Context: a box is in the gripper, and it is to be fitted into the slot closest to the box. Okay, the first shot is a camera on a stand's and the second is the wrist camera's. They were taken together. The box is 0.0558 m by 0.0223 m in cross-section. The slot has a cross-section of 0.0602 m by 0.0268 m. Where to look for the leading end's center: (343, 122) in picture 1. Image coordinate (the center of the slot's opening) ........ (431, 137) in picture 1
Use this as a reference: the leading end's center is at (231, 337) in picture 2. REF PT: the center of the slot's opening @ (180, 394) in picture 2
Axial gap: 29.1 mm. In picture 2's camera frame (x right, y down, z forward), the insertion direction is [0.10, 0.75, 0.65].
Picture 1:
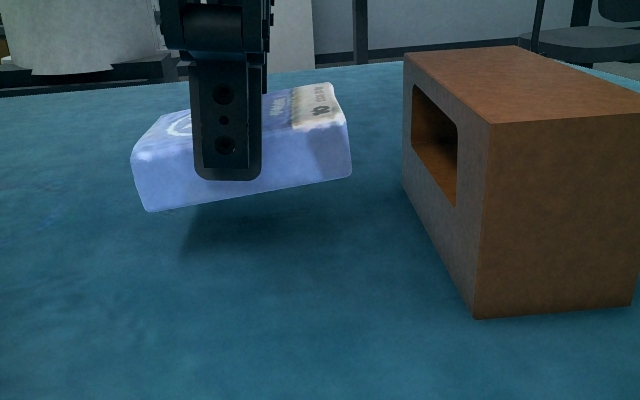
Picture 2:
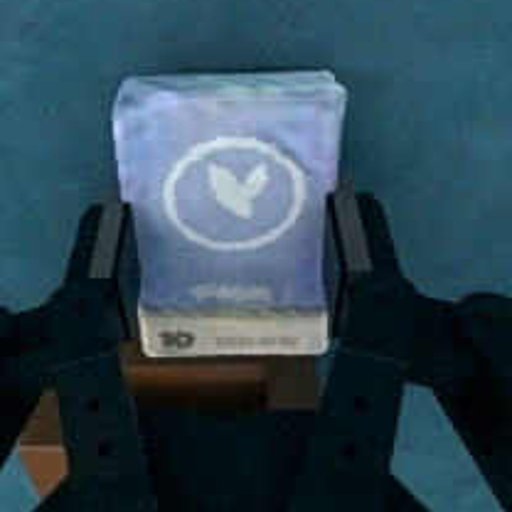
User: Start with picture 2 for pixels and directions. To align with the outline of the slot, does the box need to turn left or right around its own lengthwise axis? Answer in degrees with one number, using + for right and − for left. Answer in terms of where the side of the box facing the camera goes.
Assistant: -0.2
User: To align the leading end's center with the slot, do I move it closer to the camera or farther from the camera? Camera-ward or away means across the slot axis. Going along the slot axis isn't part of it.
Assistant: Farther
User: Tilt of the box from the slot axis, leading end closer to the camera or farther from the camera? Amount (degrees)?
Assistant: 7.3 degrees closer
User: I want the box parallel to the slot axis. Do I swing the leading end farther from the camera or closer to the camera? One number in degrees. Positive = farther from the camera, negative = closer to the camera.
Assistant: 7.3
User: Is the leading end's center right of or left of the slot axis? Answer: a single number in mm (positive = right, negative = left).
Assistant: 18.4
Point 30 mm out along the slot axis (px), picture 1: (346, 144)
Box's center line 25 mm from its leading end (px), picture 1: (279, 135)
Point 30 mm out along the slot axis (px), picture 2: (170, 331)
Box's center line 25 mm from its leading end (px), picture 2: (229, 266)
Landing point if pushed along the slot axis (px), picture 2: (235, 398)
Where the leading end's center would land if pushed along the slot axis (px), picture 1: (418, 117)
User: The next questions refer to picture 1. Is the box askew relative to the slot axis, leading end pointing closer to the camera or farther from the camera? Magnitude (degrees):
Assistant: 3.3 degrees closer
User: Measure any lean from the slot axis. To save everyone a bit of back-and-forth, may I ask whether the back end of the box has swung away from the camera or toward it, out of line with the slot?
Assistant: Away
